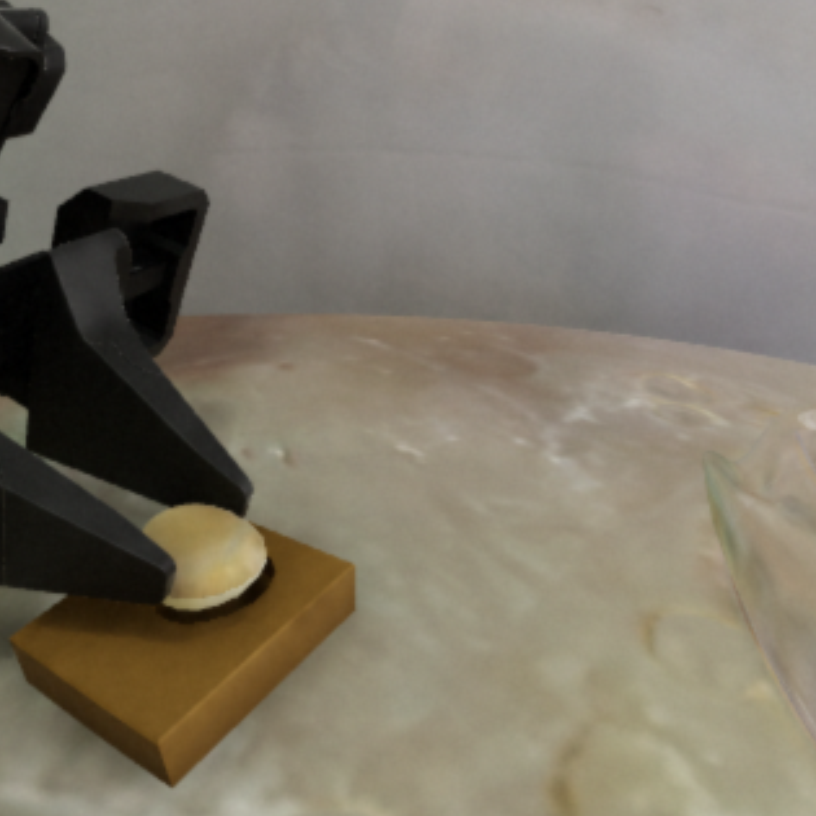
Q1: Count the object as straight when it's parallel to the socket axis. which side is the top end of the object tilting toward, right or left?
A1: right

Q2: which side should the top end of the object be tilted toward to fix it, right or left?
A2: left

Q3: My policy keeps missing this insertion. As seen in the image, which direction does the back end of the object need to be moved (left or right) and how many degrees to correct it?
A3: Left, 7 degrees

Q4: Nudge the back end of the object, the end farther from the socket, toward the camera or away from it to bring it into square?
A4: Away from it

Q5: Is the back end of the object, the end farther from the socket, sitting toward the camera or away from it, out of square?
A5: Toward the camera

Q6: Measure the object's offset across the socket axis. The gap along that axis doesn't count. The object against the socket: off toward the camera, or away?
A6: toward the camera

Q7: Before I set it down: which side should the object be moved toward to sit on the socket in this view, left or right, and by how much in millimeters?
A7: Right, 1 millimeter

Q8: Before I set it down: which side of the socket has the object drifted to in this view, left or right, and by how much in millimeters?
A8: Left, 1 millimeter
